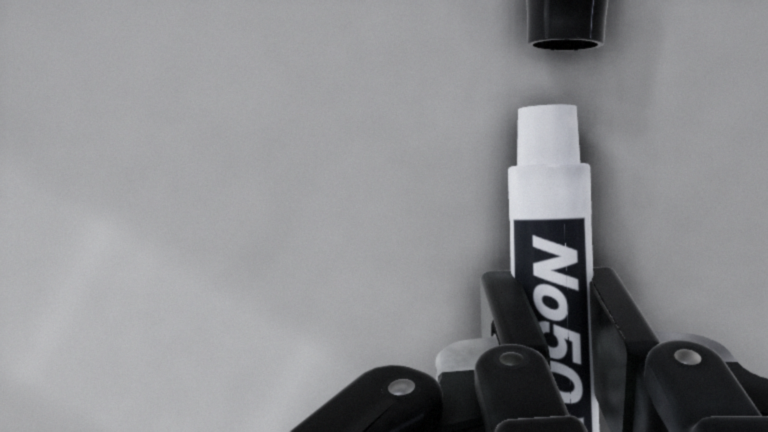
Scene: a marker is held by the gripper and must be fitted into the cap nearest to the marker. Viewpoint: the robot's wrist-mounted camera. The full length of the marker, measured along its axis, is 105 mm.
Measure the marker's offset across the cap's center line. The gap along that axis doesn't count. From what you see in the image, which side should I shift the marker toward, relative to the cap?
The right

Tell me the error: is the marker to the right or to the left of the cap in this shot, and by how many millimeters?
To the left, 3.1 millimeters

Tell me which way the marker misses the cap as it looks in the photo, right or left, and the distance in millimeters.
Left, 3.1 millimeters

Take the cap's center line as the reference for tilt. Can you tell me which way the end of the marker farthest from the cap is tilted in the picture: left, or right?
Right

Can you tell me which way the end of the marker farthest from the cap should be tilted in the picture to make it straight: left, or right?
Left

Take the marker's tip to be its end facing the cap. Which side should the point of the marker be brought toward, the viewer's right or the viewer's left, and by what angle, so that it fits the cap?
The viewer's right, 4.0°
